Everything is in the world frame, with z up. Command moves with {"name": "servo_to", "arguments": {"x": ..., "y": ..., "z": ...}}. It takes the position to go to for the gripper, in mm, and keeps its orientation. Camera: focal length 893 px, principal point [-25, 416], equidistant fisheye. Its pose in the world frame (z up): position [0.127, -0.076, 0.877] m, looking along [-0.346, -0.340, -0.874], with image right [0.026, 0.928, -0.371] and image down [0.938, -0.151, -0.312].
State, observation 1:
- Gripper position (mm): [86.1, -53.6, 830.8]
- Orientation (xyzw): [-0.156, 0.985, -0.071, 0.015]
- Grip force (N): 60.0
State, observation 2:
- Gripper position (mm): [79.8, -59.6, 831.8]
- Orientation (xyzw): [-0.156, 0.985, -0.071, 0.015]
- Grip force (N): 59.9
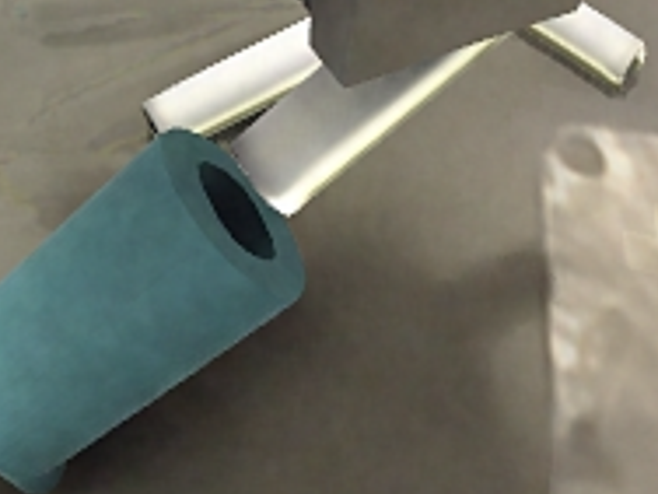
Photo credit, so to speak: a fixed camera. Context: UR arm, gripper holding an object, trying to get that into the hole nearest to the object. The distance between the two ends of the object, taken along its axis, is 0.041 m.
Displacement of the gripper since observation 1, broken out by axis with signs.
[-6.3, -6.0, 1.0]

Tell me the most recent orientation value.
[-0.156, 0.985, -0.071, 0.015]

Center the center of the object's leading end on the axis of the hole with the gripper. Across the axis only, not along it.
{"name": "servo_to", "arguments": {"x": 79.6, "y": -58.9, "z": 830.5}}
